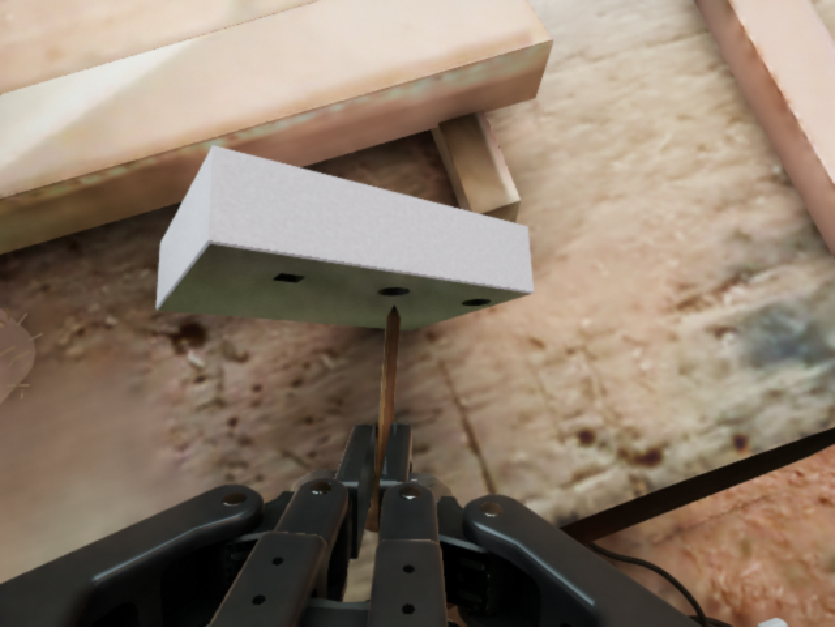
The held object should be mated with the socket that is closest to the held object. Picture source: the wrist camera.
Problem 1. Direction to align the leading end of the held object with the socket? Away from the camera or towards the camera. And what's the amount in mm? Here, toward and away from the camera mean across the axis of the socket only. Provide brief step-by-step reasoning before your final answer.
Leading end at (394, 304), socket at (393, 291)
Gap along the axis ≈ 2.7 mm
Pushed straight in, it lands at (394, 296)
Its miss has a component of 4.5 px away from the camera
Scale that way ≈ 0.77 px/mm
Offset = 4.5 / 0.77 = 5.8 mm
Answer: towards, 5.8 mm
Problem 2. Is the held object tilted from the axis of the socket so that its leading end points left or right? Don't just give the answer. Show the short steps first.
Leading end at (394, 304)
30 mm back along its center line: (387, 397)
If it were straight, that would be at (397, 397)
The difference has a component of 9.7 px left
At about 3.16 px/mm, that's 9.7 / 3.16 = 3.1 mm
Its rear end leans asin(3.1 / 30) = 6° that way, so its leading end points right
Answer: right
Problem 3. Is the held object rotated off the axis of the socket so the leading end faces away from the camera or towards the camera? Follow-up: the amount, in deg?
towards, 7°
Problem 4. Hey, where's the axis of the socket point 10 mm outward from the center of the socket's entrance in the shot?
(394, 322)
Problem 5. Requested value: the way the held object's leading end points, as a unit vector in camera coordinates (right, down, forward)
[0.07, -0.99, 0.09]
